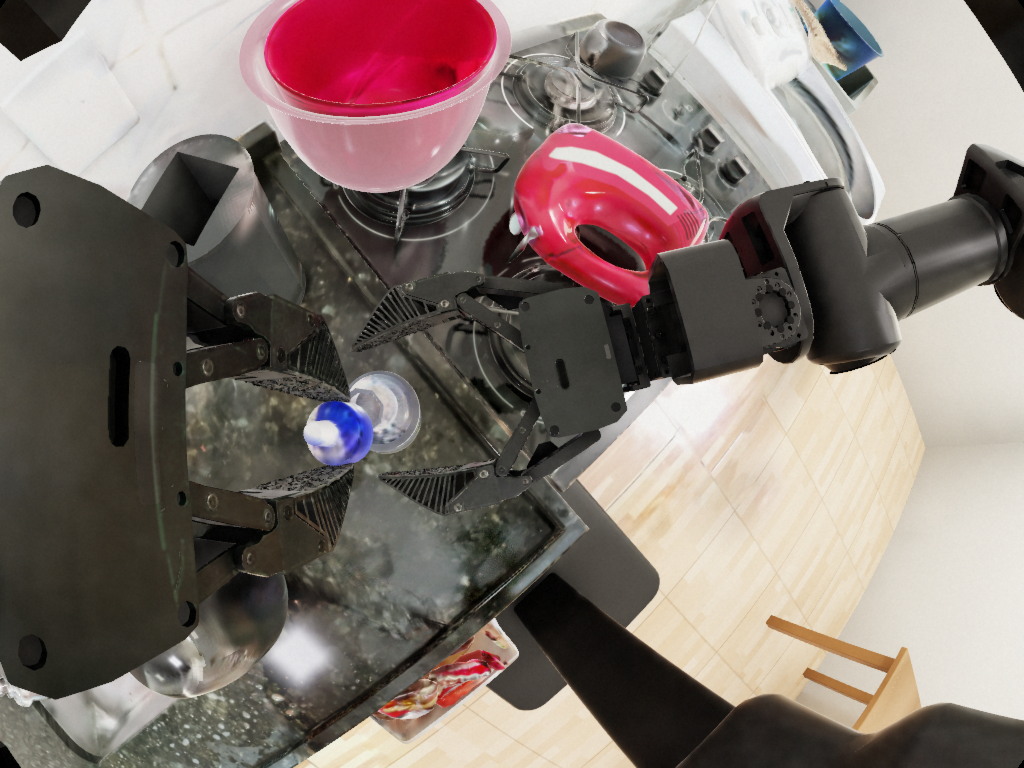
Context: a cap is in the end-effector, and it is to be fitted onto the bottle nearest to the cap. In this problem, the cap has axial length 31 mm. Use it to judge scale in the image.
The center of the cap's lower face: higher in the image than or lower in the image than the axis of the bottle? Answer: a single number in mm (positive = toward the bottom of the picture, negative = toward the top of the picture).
+12.4

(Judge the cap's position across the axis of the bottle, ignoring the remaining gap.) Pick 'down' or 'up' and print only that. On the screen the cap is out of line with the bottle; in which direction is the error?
down

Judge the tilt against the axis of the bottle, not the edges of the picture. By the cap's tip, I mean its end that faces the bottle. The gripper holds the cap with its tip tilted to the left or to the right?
The tip is tilted to the right.

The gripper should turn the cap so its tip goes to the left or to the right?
So the tip goes to the left.

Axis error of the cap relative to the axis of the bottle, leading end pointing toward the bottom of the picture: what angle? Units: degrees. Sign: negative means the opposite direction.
-2
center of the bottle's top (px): (361, 410)
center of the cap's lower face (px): (346, 433)
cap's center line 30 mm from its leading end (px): (313, 433)

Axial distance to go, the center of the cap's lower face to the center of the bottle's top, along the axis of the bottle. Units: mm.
Unclear from nearly end-on: roughly 9 to 34 mm. A look from the side would help.
